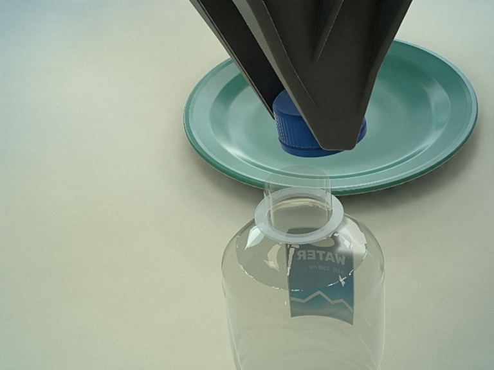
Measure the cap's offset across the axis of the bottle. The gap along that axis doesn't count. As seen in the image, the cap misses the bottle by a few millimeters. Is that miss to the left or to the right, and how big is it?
To the right, 9.9 mm
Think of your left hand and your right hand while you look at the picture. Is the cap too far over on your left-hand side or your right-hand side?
It's too far over on the right-hand side.
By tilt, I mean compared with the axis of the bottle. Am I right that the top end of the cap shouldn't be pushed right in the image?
No
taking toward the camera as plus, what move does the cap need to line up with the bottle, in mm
+1.0 mm
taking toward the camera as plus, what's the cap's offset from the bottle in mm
-1.0 mm
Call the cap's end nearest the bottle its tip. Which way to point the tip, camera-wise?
Away from the camera.
